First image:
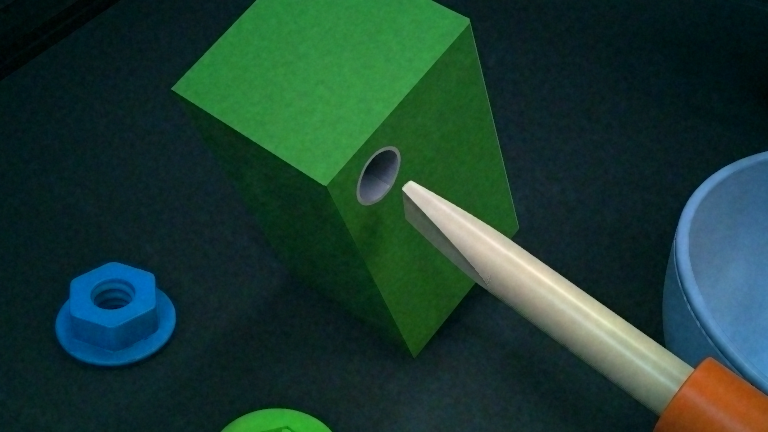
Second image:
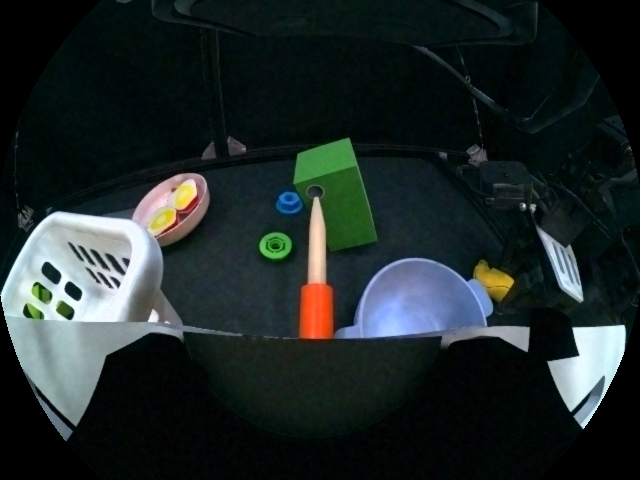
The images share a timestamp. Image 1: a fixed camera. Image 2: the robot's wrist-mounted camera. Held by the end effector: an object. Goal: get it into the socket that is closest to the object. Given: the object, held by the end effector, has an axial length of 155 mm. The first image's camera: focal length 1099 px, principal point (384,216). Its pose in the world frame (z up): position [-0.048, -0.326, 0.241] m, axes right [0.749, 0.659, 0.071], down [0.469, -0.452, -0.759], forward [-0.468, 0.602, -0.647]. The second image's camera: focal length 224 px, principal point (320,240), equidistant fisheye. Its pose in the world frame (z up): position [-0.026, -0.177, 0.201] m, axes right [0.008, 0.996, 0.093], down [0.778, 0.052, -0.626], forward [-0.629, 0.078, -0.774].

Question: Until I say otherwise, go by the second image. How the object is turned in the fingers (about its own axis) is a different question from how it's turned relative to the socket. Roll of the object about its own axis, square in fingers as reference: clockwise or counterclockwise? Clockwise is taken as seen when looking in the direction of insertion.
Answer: Counterclockwise
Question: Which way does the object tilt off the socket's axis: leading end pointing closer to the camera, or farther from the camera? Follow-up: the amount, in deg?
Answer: 5° closer
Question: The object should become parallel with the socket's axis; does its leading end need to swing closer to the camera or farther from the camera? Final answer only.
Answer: Farther
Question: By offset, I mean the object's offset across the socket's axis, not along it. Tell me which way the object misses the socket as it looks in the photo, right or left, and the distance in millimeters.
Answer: Right, 2.3 millimeters
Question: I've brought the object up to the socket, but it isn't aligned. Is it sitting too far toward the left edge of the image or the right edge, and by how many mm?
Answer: The right edge, 2.3 mm
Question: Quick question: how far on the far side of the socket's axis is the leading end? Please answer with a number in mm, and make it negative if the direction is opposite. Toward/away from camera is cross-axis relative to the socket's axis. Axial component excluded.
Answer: 4.6
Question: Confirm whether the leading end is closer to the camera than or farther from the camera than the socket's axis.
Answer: Farther
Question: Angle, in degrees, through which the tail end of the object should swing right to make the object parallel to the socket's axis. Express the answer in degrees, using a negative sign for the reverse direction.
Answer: 1
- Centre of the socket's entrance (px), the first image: (378,176)
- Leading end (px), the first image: (406,199)
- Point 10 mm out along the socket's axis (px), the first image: (411,195)
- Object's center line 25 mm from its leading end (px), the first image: (489,258)
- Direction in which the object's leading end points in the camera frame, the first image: [-0.74, -0.54, 0.41]
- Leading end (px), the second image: (318,201)
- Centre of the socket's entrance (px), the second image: (315,192)
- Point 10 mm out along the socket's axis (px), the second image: (315,200)
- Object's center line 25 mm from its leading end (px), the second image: (317,225)
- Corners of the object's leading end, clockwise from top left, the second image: (314,196), (318,196), (321,206), (317,207)
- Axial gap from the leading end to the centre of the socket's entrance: 6.8 mm
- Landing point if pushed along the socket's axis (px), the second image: (318,196)
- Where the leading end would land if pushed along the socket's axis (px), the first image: (385,185)
